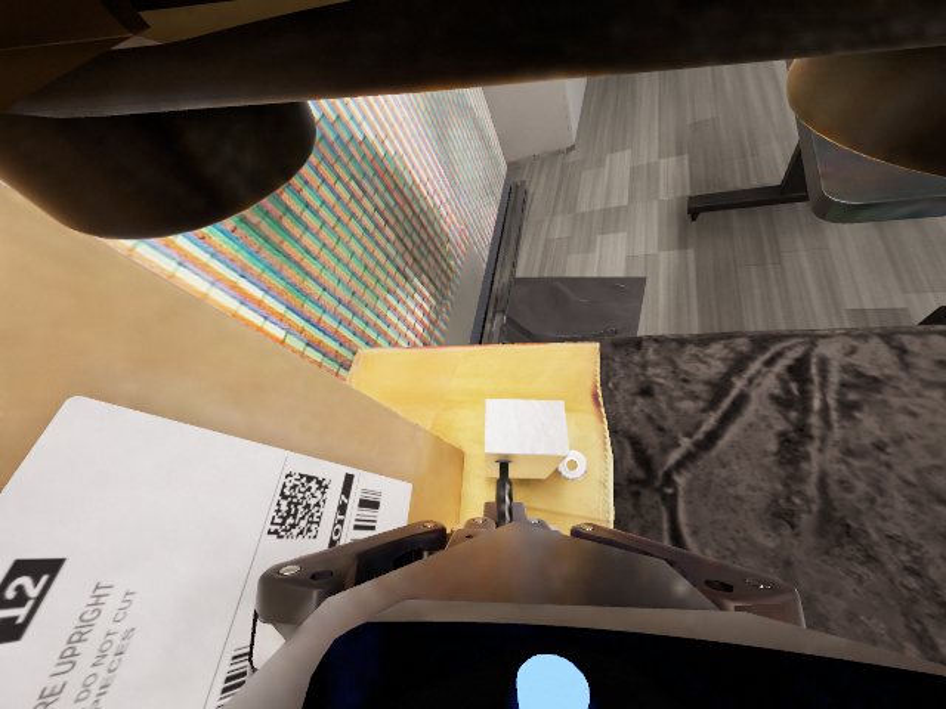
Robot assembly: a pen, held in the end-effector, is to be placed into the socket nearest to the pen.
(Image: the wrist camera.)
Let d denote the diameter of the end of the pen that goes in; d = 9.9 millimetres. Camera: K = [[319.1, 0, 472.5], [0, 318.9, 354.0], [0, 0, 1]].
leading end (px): [503, 465]
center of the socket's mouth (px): [503, 461]
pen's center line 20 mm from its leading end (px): [504, 494]
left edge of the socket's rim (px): [495, 461]
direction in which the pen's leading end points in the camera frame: [0.07, -0.54, 0.84]
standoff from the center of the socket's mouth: 2 mm
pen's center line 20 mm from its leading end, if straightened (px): [504, 500]
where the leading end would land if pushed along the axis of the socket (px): [503, 461]
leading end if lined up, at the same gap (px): [503, 464]

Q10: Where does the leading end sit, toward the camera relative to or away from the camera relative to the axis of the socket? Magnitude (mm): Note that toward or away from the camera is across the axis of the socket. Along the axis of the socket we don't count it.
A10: Unclear from this view: somewhere between 6 mm toward and 12 mm away. I'd look again from closer, or from another side.

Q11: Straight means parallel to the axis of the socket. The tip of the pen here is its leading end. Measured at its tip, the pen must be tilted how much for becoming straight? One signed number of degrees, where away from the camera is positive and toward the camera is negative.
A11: -27°

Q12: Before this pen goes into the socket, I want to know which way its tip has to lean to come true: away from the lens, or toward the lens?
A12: Toward the lens

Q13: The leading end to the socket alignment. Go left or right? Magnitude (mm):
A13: 0 mm
